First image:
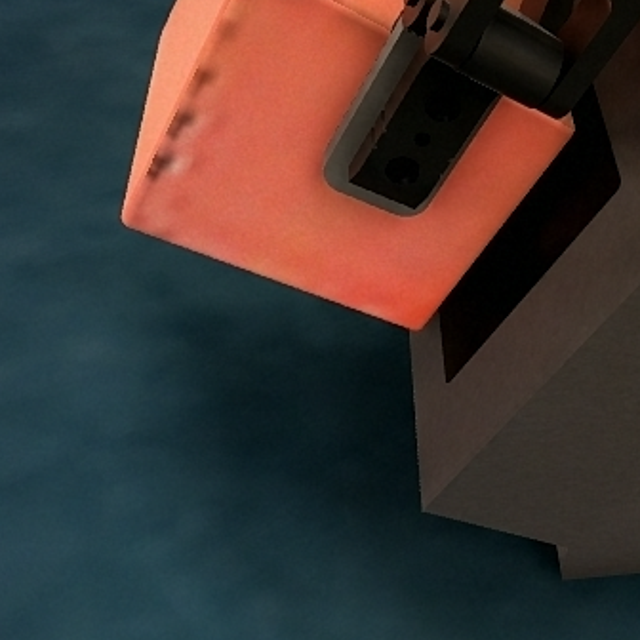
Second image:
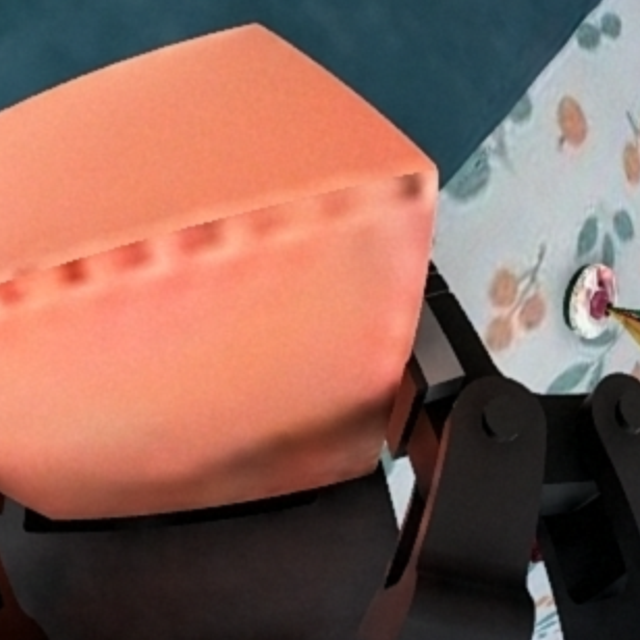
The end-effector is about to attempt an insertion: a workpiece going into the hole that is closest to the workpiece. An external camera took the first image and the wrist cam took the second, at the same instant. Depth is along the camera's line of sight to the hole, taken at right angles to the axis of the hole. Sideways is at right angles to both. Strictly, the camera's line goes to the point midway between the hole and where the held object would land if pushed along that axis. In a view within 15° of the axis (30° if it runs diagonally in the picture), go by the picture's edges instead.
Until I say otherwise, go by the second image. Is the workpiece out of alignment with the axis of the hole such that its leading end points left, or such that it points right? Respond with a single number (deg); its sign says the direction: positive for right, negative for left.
-1
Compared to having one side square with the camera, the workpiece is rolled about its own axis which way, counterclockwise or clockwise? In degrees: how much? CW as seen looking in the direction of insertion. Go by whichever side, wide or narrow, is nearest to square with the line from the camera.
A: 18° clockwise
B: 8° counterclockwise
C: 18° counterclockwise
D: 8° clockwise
A
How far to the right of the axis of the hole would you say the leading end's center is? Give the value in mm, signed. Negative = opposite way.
+12.0
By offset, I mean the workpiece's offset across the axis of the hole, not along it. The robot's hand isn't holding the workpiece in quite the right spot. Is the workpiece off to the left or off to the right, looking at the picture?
It's off to the right.
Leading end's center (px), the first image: x=479, y=143
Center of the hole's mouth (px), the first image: x=507, y=186
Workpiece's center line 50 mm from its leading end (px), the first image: x=281, y=45
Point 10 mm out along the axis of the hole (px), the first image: x=472, y=169
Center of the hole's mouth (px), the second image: x=152, y=403
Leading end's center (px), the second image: x=193, y=380
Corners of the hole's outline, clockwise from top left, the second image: x=50, y=335, x=267, y=280, x=319, y=501, x=22, y=532
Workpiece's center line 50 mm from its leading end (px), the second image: x=113, y=221
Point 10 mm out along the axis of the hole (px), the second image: x=138, y=384
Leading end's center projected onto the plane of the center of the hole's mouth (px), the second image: x=200, y=392
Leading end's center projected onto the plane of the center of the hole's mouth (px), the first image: x=500, y=154
